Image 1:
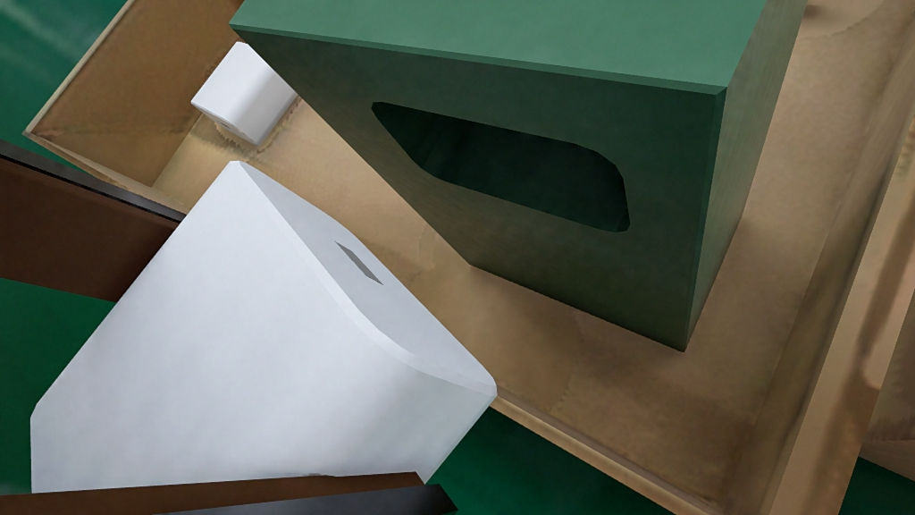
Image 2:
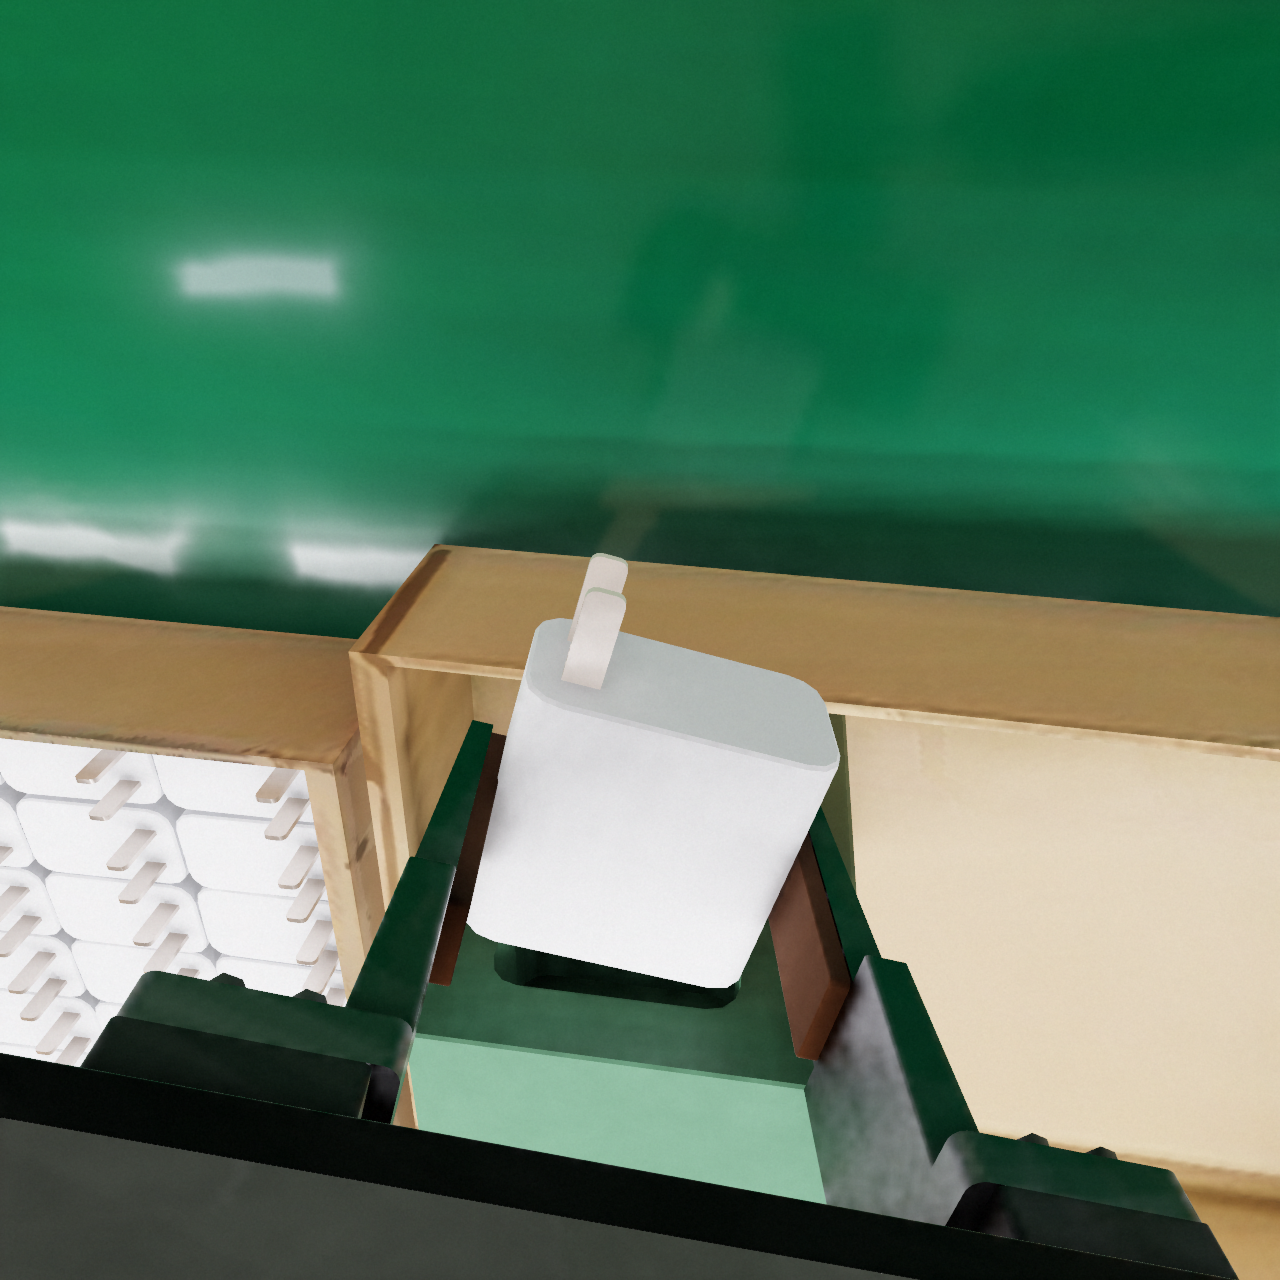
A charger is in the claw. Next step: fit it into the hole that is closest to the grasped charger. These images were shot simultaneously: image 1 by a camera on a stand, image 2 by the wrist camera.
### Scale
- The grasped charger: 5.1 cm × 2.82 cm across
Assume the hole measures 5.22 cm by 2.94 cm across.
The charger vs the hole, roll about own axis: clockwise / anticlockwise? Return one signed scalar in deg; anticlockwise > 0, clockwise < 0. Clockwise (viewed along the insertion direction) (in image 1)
7
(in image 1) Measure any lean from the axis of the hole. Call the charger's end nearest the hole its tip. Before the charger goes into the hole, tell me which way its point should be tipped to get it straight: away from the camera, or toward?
Away
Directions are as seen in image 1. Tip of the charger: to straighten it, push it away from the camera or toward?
Away
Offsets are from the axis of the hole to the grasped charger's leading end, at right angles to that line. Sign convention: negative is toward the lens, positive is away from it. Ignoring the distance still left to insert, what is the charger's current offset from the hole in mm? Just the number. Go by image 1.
-16.4
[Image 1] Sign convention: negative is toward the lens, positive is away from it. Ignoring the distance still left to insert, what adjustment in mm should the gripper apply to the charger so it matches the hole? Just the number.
16.4
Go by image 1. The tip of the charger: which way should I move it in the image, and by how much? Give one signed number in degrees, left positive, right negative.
10°
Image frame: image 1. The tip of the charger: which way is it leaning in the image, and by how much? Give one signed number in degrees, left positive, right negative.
-10°
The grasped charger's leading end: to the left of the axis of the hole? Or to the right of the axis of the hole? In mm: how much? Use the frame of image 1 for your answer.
left, 12.0 mm
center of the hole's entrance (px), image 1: [494, 167]
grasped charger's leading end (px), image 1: [358, 262]
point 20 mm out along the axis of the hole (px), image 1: [445, 257]
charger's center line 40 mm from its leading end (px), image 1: [187, 475]
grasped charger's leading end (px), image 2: [604, 910]
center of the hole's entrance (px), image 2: [621, 942]
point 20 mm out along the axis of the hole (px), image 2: [622, 872]
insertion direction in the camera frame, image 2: [-0.02, 0.87, 0.50]
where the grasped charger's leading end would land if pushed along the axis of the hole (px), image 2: [604, 1019]
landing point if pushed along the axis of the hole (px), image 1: [453, 97]
